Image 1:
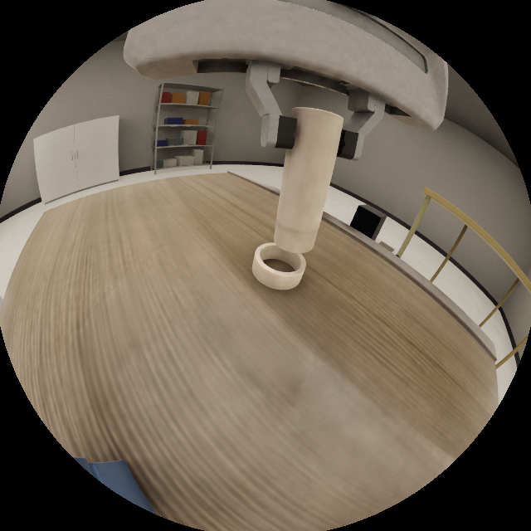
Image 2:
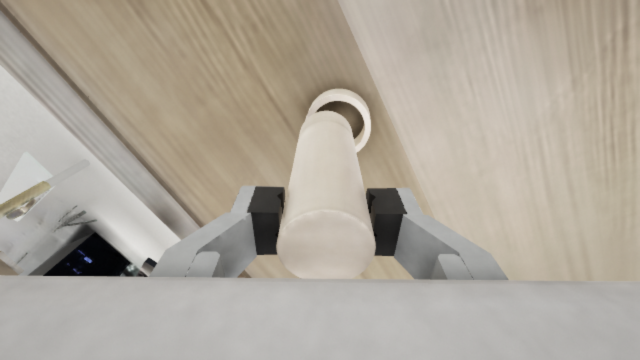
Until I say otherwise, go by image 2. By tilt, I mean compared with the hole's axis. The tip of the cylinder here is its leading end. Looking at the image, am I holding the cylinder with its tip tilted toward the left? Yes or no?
Yes
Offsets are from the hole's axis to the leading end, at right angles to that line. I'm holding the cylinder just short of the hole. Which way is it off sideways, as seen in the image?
Left.
